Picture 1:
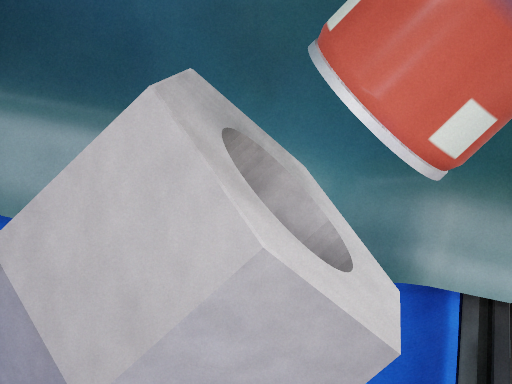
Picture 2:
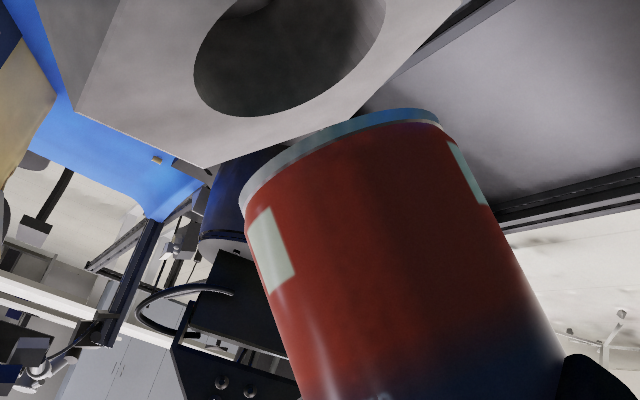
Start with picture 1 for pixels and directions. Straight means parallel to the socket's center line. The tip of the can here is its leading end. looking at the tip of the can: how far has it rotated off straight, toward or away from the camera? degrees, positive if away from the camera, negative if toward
+4°
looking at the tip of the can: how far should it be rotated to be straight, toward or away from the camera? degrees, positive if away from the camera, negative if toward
-4°
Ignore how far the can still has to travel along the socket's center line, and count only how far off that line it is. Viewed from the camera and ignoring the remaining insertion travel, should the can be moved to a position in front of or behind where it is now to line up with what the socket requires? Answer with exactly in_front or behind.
behind
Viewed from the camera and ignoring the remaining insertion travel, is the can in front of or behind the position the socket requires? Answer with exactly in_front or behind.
in_front
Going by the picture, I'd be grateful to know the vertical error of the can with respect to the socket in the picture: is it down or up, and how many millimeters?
Up, 1.8 mm
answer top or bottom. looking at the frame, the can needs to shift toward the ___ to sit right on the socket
bottom
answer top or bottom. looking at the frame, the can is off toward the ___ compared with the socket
top
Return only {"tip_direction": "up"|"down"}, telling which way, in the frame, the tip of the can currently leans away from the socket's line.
{"tip_direction": "down"}
